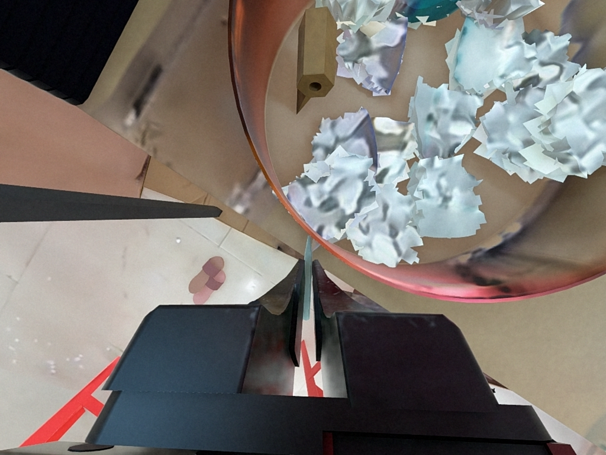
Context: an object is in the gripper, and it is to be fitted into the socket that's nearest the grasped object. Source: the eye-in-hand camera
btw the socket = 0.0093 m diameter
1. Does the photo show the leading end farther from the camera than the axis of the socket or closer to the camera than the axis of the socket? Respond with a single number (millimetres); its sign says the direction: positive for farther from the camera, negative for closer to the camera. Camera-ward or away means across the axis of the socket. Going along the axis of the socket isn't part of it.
-2.6

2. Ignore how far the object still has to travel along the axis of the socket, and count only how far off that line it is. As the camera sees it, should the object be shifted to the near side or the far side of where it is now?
the far side

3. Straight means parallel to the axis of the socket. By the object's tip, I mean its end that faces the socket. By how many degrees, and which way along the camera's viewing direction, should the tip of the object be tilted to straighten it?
15° away from the camera

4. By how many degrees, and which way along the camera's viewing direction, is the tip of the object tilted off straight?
15° toward the camera

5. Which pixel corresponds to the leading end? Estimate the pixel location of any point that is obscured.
[309, 235]

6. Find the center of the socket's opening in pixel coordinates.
[315, 86]

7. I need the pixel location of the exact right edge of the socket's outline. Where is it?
[321, 86]

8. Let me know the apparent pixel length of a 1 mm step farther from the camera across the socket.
1.0

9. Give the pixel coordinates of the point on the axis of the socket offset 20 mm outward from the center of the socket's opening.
[313, 115]

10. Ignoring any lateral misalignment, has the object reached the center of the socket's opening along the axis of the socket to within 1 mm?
no

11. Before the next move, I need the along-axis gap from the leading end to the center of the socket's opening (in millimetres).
109.1 mm

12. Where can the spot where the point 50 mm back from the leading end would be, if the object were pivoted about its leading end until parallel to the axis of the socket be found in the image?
[306, 299]

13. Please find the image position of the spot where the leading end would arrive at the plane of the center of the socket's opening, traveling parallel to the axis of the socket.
[315, 84]
